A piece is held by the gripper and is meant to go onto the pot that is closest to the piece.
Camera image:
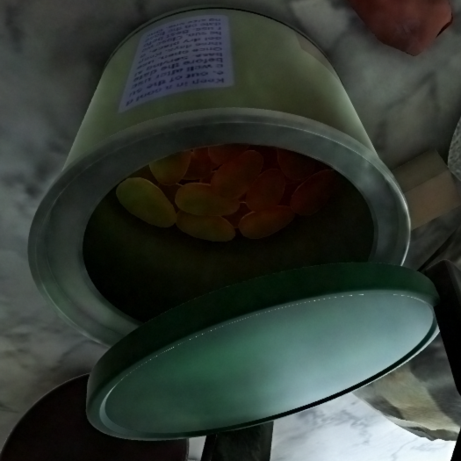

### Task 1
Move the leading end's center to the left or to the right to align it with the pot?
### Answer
left
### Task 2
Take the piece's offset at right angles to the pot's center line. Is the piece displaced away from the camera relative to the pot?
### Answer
Yes
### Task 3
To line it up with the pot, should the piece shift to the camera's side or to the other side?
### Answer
the camera's side
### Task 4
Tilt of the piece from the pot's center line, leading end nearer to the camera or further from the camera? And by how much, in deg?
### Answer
nearer, 9°
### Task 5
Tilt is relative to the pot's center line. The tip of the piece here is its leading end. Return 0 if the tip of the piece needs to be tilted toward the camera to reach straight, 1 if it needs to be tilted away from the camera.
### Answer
1
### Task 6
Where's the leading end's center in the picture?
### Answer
[281, 354]
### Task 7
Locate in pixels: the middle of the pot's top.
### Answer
[242, 272]
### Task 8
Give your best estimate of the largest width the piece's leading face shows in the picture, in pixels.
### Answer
361 px
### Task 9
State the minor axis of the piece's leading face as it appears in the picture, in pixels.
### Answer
123 px
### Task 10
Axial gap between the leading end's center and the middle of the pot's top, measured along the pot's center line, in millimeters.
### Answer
9 mm
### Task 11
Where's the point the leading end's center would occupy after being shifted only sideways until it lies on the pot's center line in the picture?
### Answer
[245, 305]
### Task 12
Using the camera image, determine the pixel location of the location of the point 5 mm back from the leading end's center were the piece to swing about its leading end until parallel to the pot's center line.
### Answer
[283, 371]
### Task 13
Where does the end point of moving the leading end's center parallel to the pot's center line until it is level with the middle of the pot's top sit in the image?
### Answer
[276, 323]
